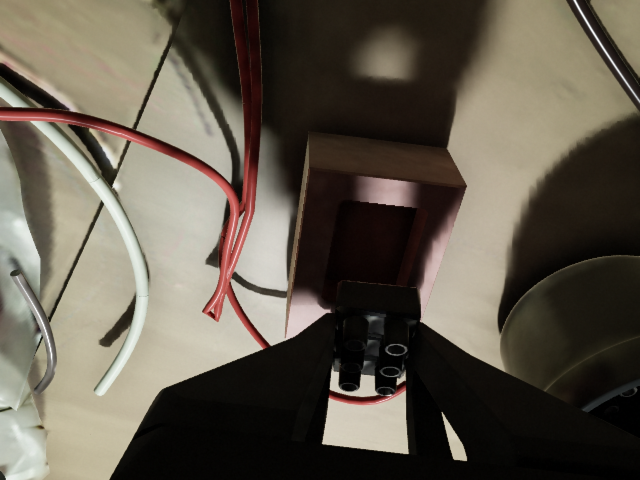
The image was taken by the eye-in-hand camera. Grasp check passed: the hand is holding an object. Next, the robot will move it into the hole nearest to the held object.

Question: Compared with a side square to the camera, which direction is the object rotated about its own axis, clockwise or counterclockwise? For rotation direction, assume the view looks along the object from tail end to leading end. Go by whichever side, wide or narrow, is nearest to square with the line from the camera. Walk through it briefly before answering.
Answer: Across its leading end, its midline runs from (335, 312) to (411, 320)
Square to the camera, that would run from (335, 314) to (411, 318)
So it's rolled about 5° clockwise
Final answer: clockwise
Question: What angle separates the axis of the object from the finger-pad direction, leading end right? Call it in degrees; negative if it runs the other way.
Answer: 0
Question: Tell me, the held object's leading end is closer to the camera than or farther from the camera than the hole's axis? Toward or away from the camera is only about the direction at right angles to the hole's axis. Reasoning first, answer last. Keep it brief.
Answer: Leading end at (373, 316), hole at (371, 257)
Gap along the axis ≈ 5.8 mm
Pushed straight in, it lands at (371, 302)
Its miss has a component of 44.3 px farther from the camera
Scale that way ≈ 2.81 px/mm
Offset = 44.3 / 2.81 = 15.8 mm
Final answer: farther
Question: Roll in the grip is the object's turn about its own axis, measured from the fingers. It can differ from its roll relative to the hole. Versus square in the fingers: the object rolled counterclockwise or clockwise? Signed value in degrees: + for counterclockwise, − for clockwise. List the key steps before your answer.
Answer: Across its leading end, its midline runs from (335, 312) to (411, 320)
Square in the fingers, that would run from (335, 312) to (411, 320)
So it's rolled about 0°
Final answer: 0
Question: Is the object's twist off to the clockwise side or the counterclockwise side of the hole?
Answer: counterclockwise
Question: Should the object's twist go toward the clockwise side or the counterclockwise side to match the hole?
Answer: clockwise
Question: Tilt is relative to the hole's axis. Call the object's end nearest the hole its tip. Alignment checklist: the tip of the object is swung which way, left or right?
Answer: right
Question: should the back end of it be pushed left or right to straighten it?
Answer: right
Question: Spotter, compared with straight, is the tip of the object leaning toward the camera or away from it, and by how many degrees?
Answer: Toward the camera, 11°
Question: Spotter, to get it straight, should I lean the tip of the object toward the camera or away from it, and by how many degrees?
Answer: Away from the camera, 11°
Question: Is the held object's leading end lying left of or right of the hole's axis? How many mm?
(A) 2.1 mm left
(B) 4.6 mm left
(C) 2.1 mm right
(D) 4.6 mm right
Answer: A
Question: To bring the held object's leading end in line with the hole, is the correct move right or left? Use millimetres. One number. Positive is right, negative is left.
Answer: +2.1
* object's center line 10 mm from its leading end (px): (372, 347)
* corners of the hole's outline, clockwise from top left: (339, 199), (429, 209), (399, 307), (320, 300)
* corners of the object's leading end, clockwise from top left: (338, 277), (421, 285), (403, 350), (332, 342)
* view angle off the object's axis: 55 degrees
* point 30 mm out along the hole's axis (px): (385, 337)
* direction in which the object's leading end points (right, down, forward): [0.10, -0.72, 0.68]
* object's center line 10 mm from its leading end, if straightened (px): (377, 342)
